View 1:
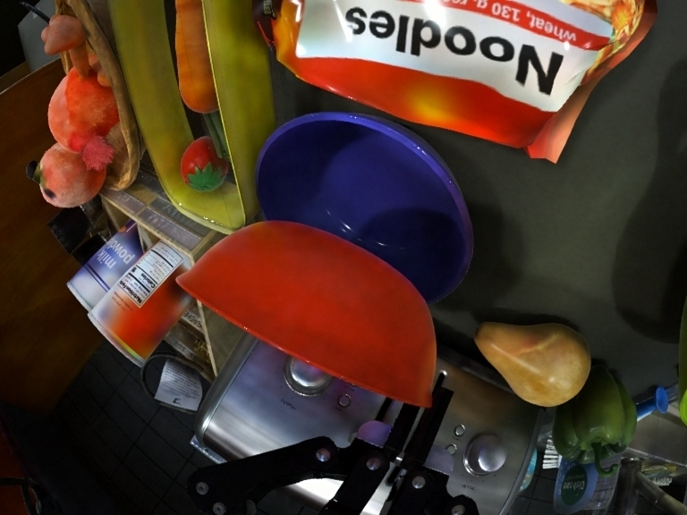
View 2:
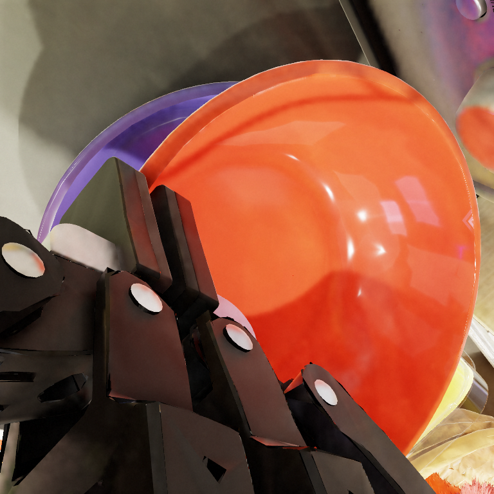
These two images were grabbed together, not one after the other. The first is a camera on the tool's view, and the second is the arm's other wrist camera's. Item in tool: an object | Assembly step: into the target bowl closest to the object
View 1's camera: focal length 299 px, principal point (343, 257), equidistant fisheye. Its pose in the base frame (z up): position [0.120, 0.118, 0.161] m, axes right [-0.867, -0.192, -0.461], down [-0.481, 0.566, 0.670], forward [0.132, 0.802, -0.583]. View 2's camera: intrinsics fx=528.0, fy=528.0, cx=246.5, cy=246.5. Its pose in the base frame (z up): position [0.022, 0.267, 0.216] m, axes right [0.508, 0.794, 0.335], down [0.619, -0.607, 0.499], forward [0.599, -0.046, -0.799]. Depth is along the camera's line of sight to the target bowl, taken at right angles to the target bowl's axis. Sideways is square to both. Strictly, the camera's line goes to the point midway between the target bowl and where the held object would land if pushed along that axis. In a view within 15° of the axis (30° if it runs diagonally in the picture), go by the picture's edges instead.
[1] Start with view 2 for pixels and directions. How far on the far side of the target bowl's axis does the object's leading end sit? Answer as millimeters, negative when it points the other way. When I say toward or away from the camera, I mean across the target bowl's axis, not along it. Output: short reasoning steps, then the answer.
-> View 2: leading end at (238, 280), target bowl at (225, 262)
View 1: leading end at (341, 266), target bowl at (349, 230)
Let g be the gap along the axis, d the offset away from view 2's camera, and s the offset to the right in view 2
s ≈ 0.8 mm
In view 2 it looks 7.6 mm out along the axis: 0.6 g + 0.8 d = 7.6
In view 1 it looks 8.1 mm across the axis (right is positive): -1.0 d + 0.05 s = 8.1
Solving: g = 23.4 mm, d = -8.1 mm
=> -8.1

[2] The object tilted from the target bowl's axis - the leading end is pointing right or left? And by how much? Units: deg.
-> 19° left

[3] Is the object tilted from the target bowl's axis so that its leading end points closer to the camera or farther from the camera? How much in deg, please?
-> 8° farther
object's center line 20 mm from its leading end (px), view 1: (325, 300)
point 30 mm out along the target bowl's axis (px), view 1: (323, 266)
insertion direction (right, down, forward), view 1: [0.46, -0.67, 0.58]
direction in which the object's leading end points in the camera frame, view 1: [0.43, -0.86, 0.28]
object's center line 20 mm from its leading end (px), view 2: (271, 296)
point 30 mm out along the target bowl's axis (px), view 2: (251, 307)
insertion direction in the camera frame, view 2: [-0.34, -0.50, 0.80]
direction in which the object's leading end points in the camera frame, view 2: [-0.55, -0.21, 0.81]
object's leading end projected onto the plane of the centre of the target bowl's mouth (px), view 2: (218, 247)
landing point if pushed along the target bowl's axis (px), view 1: (360, 239)
